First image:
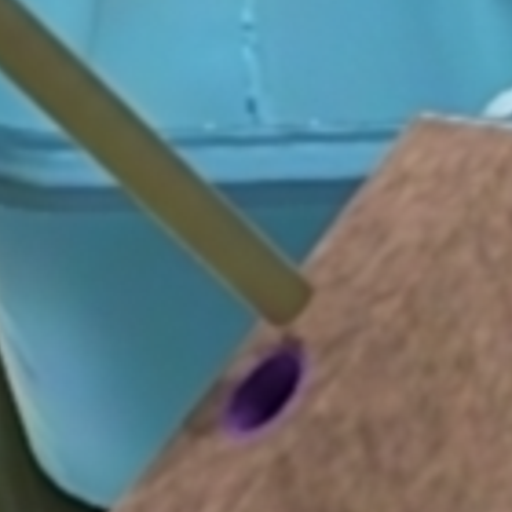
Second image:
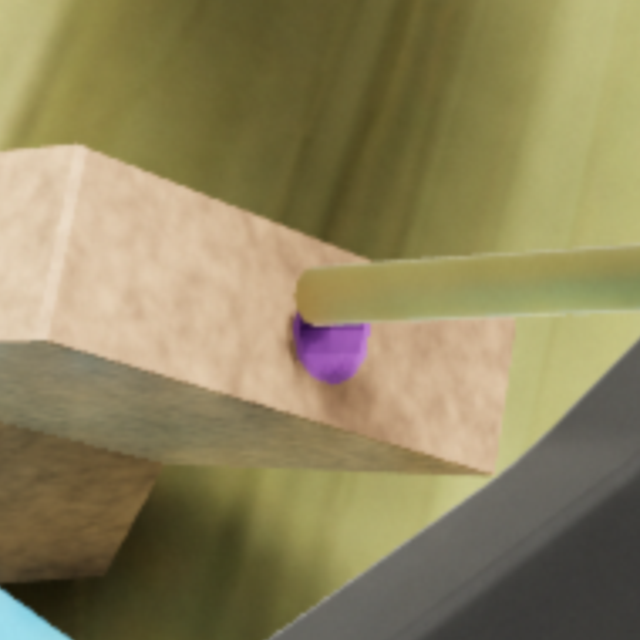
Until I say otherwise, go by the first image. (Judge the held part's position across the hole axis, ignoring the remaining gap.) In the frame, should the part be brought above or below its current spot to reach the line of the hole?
Below
